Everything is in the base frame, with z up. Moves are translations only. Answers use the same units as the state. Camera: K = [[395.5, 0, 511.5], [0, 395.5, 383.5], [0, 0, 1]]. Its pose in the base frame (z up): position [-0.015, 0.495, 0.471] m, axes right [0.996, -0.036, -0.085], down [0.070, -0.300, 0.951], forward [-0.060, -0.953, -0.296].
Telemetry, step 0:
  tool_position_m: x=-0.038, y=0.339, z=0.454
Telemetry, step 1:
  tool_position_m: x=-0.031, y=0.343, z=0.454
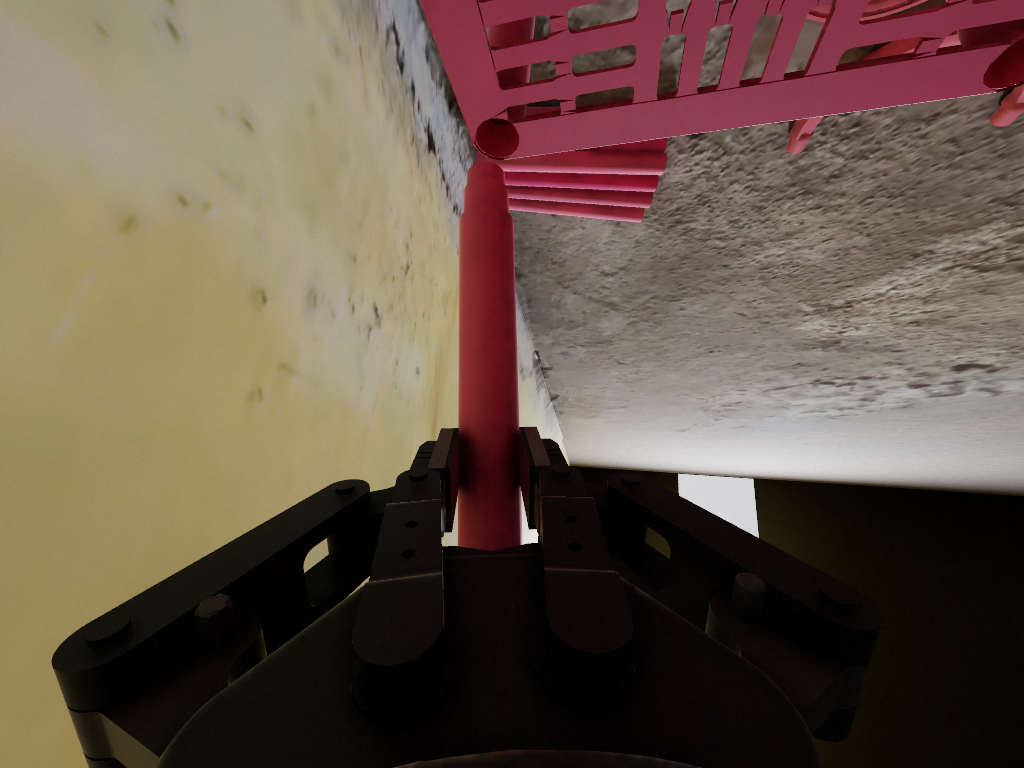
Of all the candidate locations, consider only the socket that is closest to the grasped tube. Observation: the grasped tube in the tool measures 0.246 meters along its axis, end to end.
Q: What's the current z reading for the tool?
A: 0.454
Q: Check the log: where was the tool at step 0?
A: x=-0.038, y=0.339, z=0.454
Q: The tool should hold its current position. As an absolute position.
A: x=-0.031, y=0.343, z=0.454
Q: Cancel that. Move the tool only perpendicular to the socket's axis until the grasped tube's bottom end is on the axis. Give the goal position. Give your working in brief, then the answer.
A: Now at x=-0.031, y=0.343, z=0.454
Move by x=0.003, y=0.000, z=0.000
x: -0.031 + 0.003 = -0.028
y: 0.343 + 0.000 = 0.343
z: 0.454 + 0.000 = 0.454
So: x=-0.028, y=0.343, z=0.454
